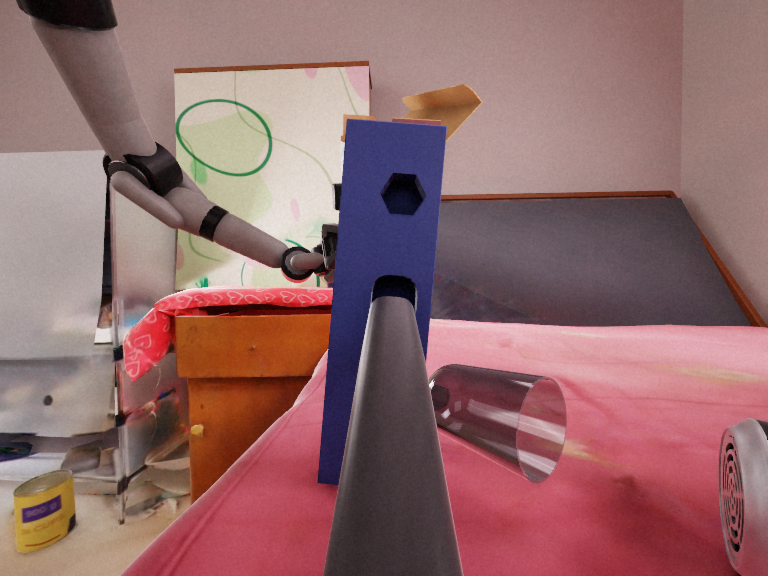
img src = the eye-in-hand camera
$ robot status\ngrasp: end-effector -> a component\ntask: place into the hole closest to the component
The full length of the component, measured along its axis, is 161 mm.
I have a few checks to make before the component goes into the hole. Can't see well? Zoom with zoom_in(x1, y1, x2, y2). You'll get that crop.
zoom_in(260, 230, 520, 490)
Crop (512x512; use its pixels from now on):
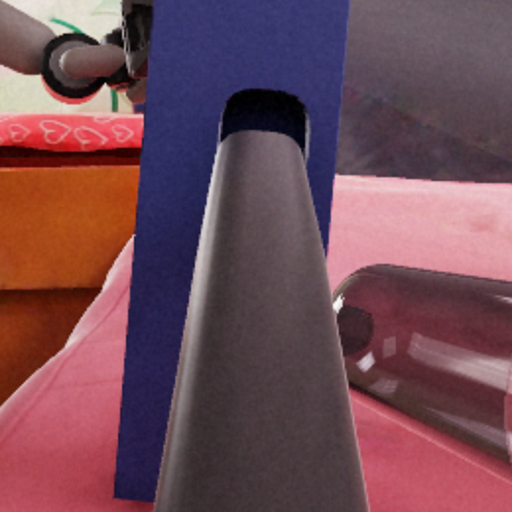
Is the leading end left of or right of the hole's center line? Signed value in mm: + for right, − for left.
-1.4
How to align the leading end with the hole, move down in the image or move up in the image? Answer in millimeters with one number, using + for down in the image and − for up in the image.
-8.2
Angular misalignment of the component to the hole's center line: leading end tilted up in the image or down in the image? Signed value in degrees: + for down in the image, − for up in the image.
-13
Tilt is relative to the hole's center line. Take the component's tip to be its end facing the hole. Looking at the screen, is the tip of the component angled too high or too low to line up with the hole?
Too high
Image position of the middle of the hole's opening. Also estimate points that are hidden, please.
(263, 142)
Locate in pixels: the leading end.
(257, 180)
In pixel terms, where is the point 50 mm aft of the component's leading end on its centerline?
(259, 295)
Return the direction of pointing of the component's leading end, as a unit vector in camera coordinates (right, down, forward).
[0.02, -0.25, 0.97]
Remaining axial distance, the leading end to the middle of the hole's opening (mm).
Hard to tell from nearly end-on: probably 3 to 19 mm. A look from the side would help.
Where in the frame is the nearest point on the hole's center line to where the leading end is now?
(264, 145)
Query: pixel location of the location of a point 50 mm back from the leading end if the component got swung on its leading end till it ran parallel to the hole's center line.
(258, 223)
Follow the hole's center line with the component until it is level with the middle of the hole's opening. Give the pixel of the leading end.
(257, 173)
